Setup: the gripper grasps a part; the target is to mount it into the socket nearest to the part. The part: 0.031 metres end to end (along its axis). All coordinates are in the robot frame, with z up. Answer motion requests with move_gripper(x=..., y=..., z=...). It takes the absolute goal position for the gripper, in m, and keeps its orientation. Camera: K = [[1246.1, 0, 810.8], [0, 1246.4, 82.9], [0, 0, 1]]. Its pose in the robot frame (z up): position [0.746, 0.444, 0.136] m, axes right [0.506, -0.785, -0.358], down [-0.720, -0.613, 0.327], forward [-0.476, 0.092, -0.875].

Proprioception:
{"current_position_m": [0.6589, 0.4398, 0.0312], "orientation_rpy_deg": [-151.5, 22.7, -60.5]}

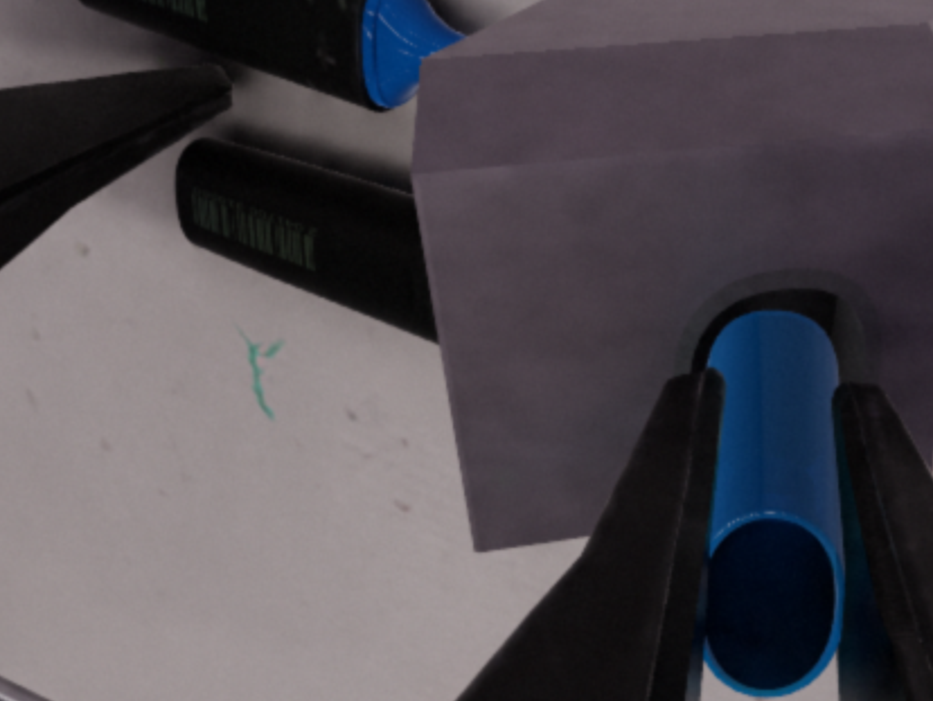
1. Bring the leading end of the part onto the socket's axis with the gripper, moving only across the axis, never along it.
move_gripper(x=0.6580, y=0.4380, z=0.0301)
